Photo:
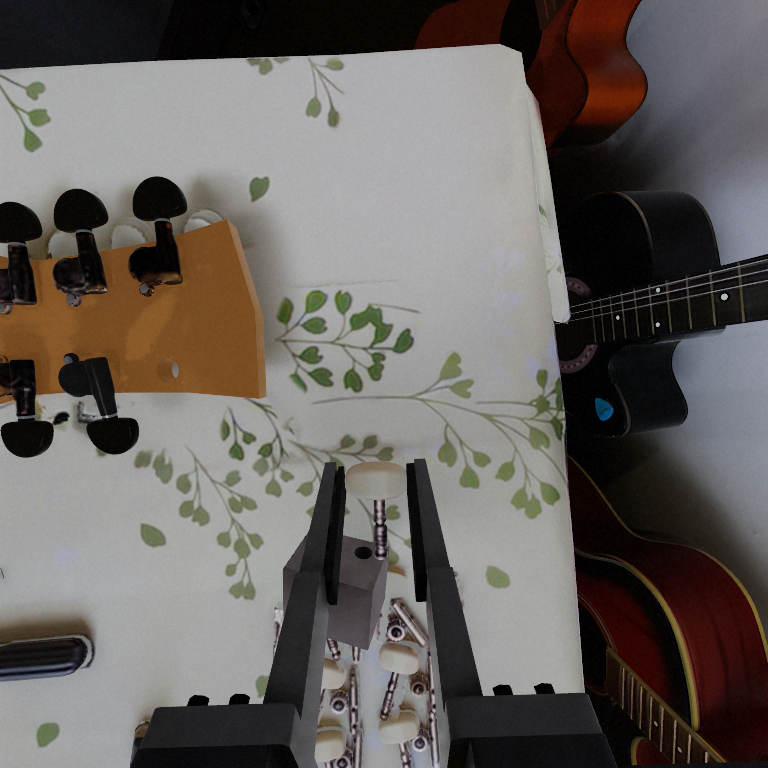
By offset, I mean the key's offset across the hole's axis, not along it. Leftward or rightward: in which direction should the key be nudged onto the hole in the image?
Leftward
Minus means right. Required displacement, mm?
7 mm
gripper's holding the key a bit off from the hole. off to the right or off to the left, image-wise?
to the right
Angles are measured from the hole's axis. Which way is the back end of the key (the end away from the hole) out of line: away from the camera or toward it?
Away from the camera
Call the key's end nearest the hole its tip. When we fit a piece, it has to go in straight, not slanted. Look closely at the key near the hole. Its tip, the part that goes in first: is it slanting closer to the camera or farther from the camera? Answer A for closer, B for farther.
A
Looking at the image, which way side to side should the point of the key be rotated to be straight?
Left
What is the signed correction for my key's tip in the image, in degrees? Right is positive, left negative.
-6°
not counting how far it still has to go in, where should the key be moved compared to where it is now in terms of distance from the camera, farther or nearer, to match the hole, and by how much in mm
farther, 5 mm
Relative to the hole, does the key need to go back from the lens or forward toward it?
Back from the lens, 5 mm.
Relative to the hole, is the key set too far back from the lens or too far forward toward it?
Too far forward toward the lens, 5 mm.
